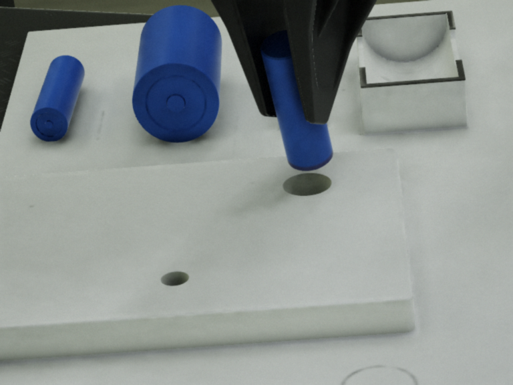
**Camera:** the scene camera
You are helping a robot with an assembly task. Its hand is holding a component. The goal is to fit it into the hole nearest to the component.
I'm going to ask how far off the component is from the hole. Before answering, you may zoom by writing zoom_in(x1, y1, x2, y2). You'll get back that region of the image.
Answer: zoom_in(180, 0, 470, 290)
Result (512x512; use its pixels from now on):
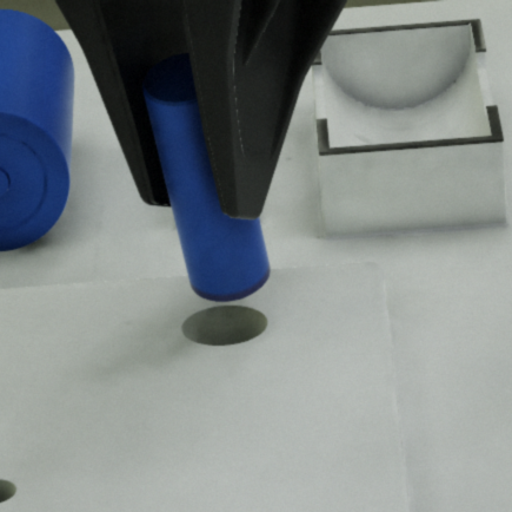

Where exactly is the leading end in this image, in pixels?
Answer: (230, 276)

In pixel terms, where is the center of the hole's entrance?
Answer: (224, 324)

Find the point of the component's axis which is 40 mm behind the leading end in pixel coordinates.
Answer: (194, 116)

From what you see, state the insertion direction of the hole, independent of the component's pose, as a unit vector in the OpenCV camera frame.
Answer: [0.09, 0.88, 0.46]

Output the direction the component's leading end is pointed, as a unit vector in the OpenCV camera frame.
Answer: [0.19, 0.74, 0.64]

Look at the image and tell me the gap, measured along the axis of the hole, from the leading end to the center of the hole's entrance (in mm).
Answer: 9.0 mm

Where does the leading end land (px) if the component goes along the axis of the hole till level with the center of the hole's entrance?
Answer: (233, 317)

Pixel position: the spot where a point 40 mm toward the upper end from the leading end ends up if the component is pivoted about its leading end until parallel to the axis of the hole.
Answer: (214, 89)

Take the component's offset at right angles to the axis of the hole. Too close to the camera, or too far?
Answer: Too far.

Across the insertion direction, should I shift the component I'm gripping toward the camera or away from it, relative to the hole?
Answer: I should shift it toward the camera.

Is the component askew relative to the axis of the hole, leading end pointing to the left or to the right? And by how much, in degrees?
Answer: right, 6.2°

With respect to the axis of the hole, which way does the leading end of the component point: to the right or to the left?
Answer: right

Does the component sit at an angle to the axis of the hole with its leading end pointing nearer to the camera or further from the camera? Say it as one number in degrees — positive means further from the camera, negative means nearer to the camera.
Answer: 13.1
